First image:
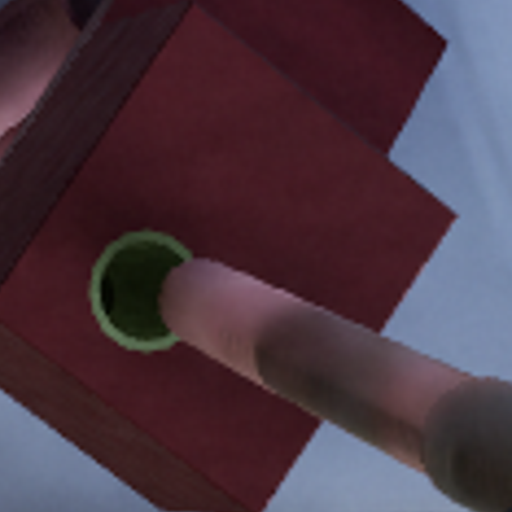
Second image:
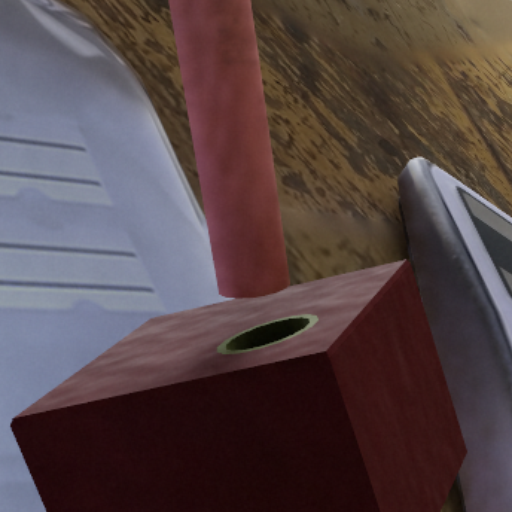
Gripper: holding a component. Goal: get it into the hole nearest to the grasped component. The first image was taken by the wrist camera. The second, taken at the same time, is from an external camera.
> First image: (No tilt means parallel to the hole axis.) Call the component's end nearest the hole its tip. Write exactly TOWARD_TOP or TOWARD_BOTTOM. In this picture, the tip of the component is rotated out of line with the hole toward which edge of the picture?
TOWARD_TOP

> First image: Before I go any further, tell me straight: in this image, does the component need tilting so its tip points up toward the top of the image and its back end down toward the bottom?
No

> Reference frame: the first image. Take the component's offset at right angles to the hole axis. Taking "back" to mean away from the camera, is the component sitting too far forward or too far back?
too far back

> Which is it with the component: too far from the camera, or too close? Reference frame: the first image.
Too far from the camera, 3.1 mm.

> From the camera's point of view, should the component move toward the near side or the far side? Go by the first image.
Toward the near side.

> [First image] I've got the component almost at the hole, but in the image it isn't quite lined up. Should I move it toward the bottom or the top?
top

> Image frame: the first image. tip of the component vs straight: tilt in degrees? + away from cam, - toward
+8°
